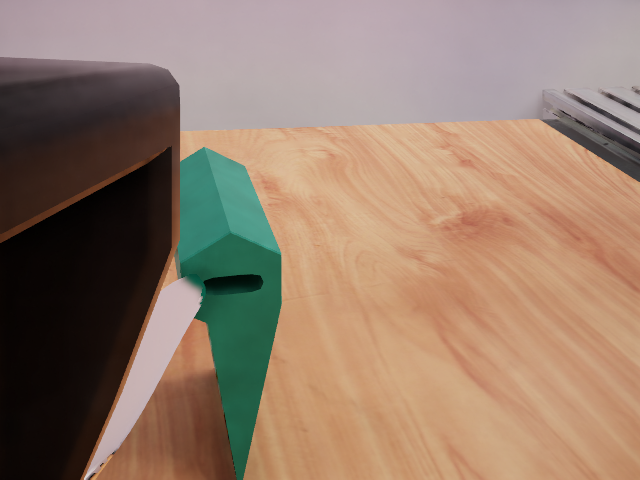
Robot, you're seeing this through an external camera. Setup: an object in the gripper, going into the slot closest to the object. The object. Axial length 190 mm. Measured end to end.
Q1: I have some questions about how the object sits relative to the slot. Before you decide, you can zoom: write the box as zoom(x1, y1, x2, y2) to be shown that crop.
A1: zoom(90, 200, 310, 420)
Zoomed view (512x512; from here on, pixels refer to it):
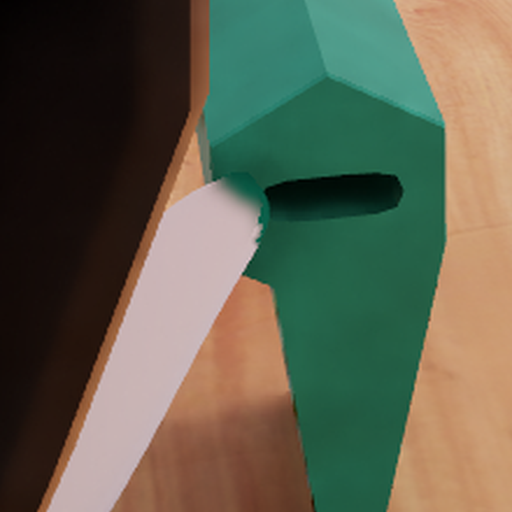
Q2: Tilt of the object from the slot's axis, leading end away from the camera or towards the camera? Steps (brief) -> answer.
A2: Leading end at [241, 176]
30 mm back along its center line: [164, 292]
If it were straight, that would be at [271, 333]
The difference has a component of 55.8 px towards the camera
At about 10.05 px/mm, that's 55.8 / 10.05 = 5.6 mm
Its back end leans asin(5.6 / 30) = 11° that way, so its leading end points away from the camera
Answer: away
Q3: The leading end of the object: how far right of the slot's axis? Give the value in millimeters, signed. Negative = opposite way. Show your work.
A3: Leading end at [241, 176], slot at [331, 197]
Gap along the axis ≈ 1.8 mm
Pushed straight in, it lands at [239, 168]
Its miss has a component of 82.9 px left
Scale that way ≈ 9.96 px/mm
Offset = 82.9 / 9.96 = 8.3 mm
Answer: -8.3
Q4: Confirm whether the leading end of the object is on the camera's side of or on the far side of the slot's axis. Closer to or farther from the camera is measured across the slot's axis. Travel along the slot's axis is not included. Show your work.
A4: Leading end at [241, 176], slot at [331, 197]
Gap along the axis ≈ 1.8 mm
Pushed straight in, it lands at [239, 168]
Its miss has a component of 49.7 px towards the camera
Scale that way ≈ 8.73 px/mm
Offset = 49.7 / 8.73 = 5.7 mm
Answer: camera's side
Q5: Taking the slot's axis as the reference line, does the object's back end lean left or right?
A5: left
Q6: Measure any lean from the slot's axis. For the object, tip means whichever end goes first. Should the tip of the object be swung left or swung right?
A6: It should be swung left.
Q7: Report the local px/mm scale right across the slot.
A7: 9.8
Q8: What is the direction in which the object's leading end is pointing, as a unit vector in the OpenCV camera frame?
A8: [0.08, -0.29, 0.95]
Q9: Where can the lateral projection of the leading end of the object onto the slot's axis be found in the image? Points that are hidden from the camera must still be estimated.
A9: [334, 205]
